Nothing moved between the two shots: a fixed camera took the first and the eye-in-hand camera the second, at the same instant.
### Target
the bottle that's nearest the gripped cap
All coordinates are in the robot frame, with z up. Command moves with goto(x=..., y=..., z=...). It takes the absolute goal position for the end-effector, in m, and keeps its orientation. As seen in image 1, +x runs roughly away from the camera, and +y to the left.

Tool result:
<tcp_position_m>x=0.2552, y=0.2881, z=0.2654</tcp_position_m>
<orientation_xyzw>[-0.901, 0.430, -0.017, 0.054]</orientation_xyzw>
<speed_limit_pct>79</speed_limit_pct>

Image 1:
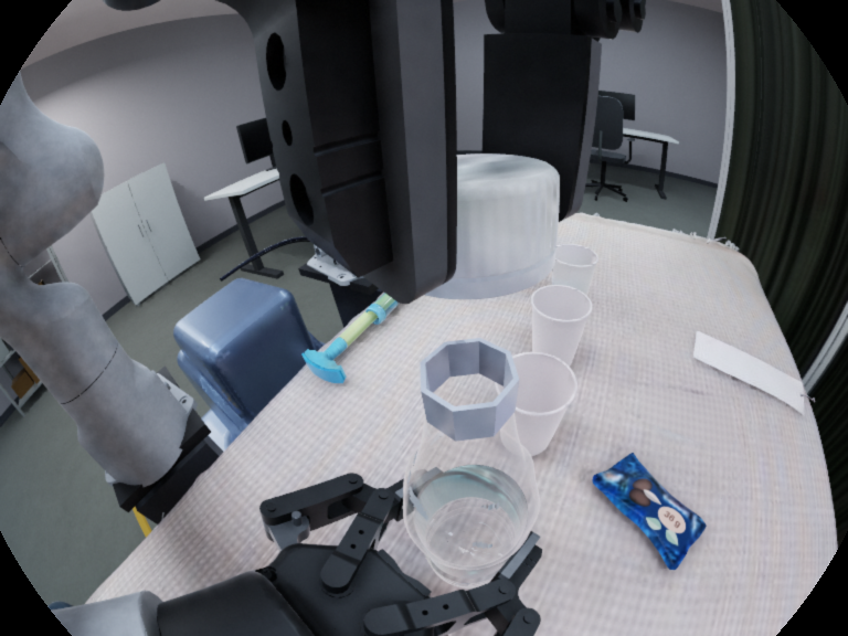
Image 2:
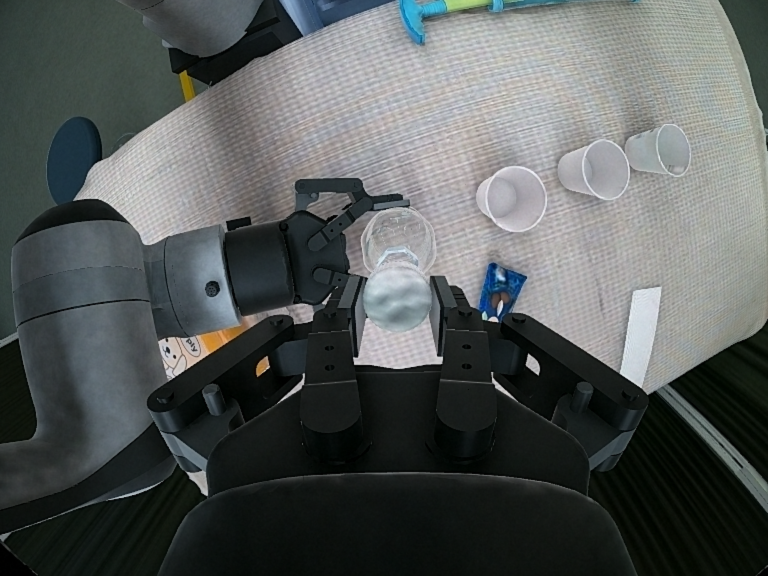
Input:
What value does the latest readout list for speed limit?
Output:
79%
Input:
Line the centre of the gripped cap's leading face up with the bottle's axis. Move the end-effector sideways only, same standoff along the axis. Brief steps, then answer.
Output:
Now at x=0.2552, y=0.2881, z=0.2654
Move by x=0.0022, y=0.0017, z=0.0000
x: 0.2552 + 0.0022 = 0.2574
y: 0.2881 + 0.0017 = 0.2898
z: 0.2654 + 0.0000 = 0.2654
Answer: goto(x=0.2574, y=0.2898, z=0.2654)
